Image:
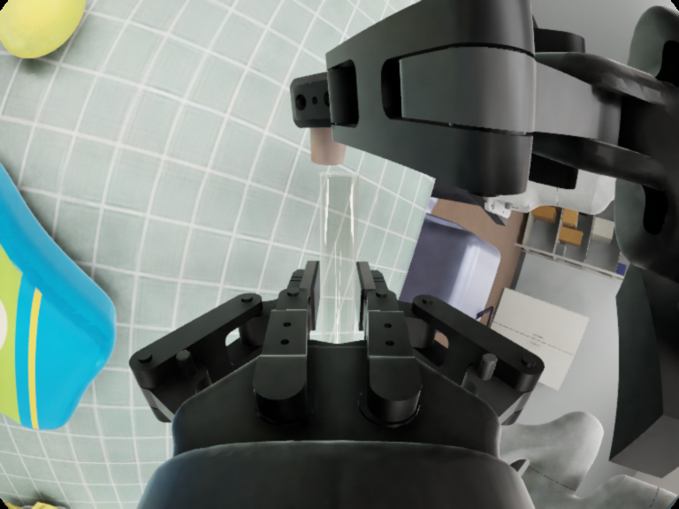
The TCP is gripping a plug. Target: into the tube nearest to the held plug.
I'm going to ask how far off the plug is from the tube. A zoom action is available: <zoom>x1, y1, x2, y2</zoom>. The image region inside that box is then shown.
<zoom>280, 90, 380, 190</zoom>
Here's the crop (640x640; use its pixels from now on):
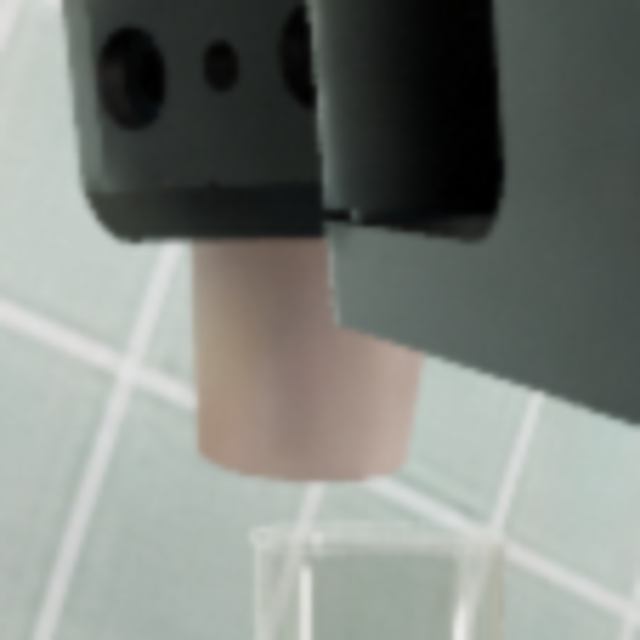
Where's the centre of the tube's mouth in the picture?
(380, 530)
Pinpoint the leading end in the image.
(302, 458)
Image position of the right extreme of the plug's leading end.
(407, 465)
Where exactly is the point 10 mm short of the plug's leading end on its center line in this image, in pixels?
(310, 326)
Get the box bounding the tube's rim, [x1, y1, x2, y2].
[268, 524, 490, 536]
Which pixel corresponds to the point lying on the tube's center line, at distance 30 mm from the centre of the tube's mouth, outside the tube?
(386, 140)
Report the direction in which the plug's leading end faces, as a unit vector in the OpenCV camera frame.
[-0.07, 0.84, 0.54]
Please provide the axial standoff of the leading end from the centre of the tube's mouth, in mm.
5.5
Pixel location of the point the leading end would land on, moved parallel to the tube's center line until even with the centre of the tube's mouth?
(301, 531)
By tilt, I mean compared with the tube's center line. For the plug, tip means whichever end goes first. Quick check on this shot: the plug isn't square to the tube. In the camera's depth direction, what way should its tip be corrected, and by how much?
Toward the camera, 13°
